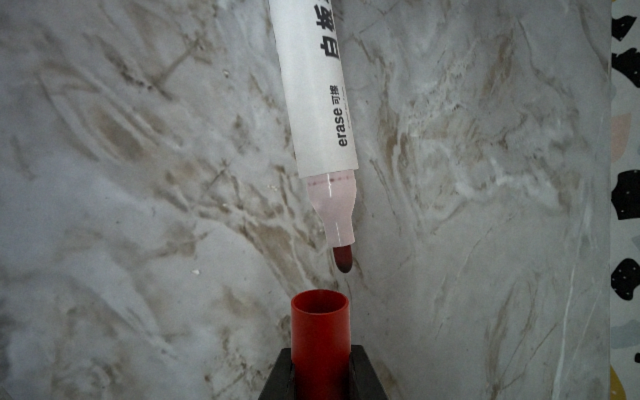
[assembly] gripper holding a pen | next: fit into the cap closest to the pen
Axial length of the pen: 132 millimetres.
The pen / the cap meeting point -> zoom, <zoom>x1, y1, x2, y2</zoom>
<zoom>250, 140, 460, 350</zoom>
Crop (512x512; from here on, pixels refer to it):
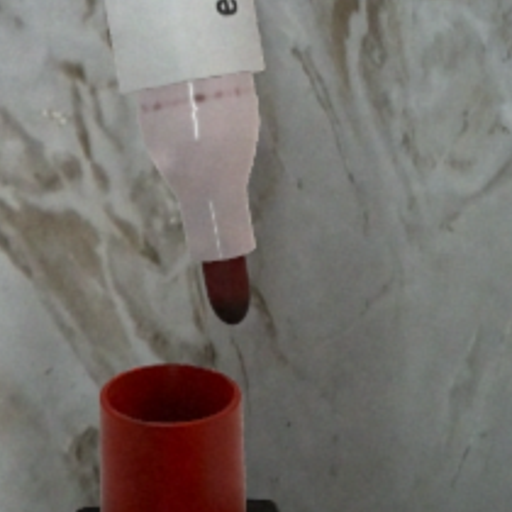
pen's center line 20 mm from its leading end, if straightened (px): x=234, y=141
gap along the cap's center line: 7.4 mm
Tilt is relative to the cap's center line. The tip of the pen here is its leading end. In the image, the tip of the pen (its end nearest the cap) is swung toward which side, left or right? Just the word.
right
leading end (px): x=234, y=324
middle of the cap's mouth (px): x=170, y=392
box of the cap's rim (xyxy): [108, 366, 231, 421]
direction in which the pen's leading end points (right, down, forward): [0.17, 0.98, 0.05]
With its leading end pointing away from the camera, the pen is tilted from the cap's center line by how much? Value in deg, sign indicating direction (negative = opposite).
-4.9
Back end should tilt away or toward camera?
toward
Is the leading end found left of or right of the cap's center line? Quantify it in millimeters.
7.0 mm right
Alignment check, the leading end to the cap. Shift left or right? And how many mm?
7.0 mm left
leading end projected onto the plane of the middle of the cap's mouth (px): x=234, y=389
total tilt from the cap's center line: 10.4°
